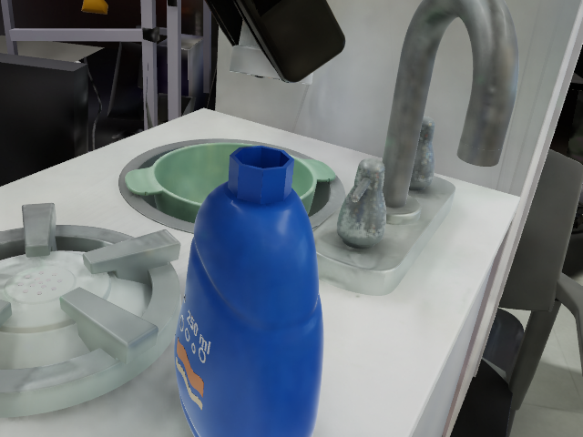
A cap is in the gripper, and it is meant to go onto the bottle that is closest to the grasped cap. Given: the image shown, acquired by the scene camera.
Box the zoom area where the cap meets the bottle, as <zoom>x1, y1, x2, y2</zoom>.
<zoom>180, 10, 370, 200</zoom>
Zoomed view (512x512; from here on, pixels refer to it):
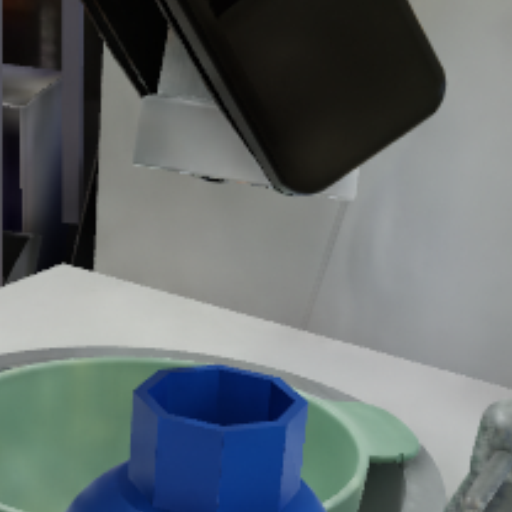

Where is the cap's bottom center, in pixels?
[243, 185]

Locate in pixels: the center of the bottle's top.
[221, 396]

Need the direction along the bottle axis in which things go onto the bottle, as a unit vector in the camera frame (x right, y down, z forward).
[-0.09, 0.88, 0.47]

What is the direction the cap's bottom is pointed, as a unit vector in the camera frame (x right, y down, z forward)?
[-0.15, 0.97, 0.21]

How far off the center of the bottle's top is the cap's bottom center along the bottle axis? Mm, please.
22.9 mm

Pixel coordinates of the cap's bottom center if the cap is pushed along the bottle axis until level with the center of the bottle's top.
[228, 375]

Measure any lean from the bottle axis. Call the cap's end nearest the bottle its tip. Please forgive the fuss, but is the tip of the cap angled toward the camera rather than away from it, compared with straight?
Yes

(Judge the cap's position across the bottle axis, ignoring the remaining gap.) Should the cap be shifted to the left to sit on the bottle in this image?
Yes

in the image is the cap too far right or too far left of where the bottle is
too far right

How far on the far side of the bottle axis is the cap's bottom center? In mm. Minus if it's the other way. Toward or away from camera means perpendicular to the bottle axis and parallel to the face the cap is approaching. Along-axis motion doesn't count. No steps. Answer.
+6.8

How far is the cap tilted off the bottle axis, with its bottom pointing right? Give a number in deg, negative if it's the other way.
-4

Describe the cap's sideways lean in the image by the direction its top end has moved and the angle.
Right, 4°
